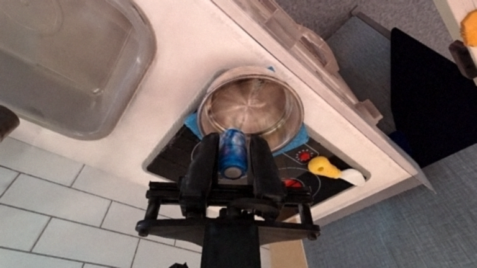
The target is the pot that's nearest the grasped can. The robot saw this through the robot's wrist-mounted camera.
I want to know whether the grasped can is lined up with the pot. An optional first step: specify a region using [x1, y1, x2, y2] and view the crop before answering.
[80, 0, 330, 250]
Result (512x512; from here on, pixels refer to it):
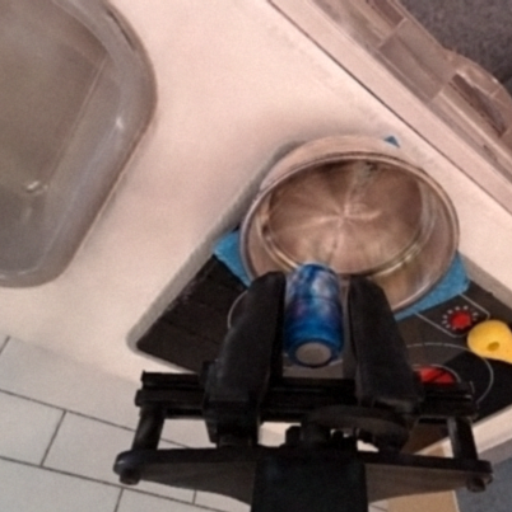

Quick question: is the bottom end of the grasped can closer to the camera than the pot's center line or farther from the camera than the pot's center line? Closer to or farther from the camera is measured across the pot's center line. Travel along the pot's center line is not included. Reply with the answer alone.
Closer

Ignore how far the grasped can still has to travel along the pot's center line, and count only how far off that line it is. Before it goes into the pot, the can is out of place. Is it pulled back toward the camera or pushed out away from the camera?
Pulled back

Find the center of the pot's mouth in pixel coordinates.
(348, 252)

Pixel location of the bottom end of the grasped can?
(313, 282)

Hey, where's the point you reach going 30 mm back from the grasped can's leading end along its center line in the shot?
(313, 343)

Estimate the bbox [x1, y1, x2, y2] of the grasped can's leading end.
[286, 262, 340, 301]

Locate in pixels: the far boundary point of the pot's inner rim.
(349, 319)

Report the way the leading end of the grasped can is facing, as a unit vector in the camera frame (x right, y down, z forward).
[-0.01, -0.69, 0.72]

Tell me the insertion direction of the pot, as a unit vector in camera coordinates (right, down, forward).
[-0.02, -0.68, 0.73]

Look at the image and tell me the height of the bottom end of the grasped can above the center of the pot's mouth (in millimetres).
26.2 mm

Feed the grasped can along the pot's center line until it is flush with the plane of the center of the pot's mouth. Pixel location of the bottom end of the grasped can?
(313, 241)

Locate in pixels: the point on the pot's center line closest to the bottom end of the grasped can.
(352, 293)
